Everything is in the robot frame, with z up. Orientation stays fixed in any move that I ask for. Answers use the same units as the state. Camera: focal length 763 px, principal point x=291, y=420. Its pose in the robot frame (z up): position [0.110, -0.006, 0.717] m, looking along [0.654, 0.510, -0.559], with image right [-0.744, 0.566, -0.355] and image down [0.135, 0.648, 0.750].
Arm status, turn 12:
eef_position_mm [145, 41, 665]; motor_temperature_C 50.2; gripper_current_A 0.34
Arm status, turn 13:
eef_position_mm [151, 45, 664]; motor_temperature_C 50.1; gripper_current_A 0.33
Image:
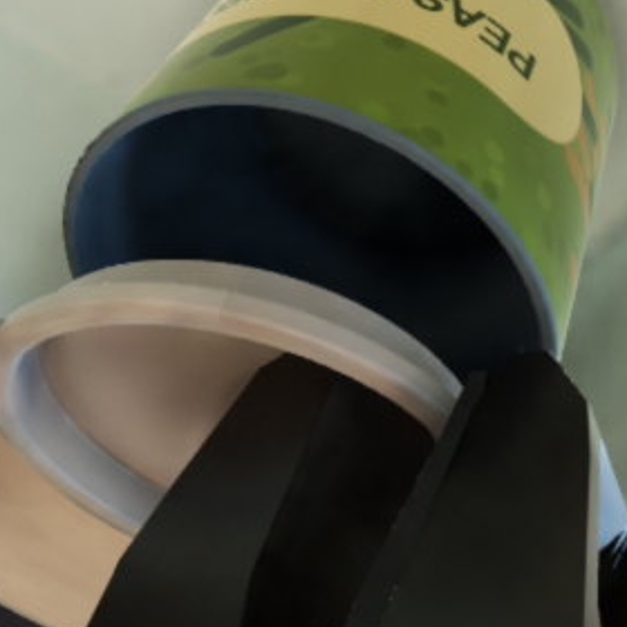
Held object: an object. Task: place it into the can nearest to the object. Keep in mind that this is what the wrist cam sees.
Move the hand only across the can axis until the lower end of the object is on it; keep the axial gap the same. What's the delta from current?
[-8, -7, 0]
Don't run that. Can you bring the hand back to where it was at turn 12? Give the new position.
[145, 41, 665]
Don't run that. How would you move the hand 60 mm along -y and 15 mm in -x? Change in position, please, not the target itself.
[-15, -60, 0]
